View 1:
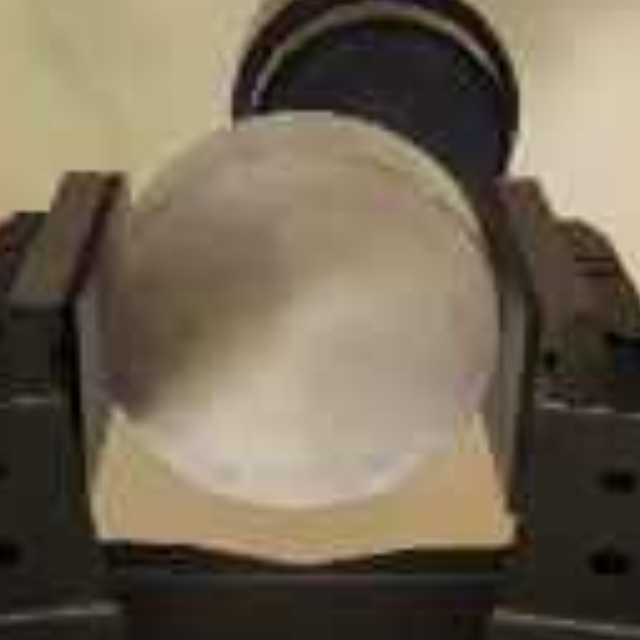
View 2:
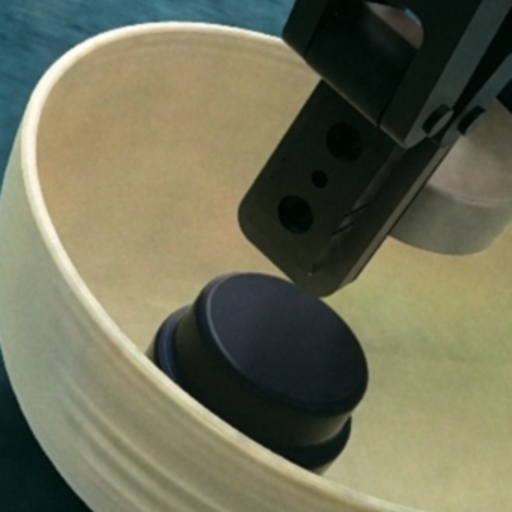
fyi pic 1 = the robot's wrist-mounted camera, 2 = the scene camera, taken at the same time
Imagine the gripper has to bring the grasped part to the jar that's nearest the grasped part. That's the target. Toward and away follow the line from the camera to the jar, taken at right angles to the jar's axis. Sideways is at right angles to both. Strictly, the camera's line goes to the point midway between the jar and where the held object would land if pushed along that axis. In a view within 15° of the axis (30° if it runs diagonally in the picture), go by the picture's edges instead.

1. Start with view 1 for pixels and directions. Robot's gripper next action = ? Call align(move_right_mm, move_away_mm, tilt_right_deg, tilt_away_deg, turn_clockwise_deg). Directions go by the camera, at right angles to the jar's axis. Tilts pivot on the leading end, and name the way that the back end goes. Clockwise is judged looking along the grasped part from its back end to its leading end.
align(10.8, -1.7, 0, 1, 0)

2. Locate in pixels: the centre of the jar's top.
[381, 150]

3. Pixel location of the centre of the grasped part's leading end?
[300, 288]

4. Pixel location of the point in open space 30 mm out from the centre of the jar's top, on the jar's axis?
[398, 248]

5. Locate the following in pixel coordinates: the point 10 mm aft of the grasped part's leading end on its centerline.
[301, 331]

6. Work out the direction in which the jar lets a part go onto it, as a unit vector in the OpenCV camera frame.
[0.05, -0.29, 0.96]

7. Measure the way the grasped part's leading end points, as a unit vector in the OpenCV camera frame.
[0.06, -0.27, 0.96]

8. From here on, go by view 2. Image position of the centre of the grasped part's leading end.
[400, 172]

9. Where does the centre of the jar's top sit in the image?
[287, 336]

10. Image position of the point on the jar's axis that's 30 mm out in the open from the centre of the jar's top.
[369, 218]

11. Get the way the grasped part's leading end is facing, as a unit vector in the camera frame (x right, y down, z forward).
[-0.40, 0.67, 0.62]

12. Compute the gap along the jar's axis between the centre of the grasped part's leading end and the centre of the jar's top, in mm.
34.2 mm

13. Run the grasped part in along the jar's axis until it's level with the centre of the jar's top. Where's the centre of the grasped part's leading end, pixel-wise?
[306, 306]

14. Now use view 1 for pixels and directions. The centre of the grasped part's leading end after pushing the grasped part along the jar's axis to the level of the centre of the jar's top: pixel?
[299, 170]
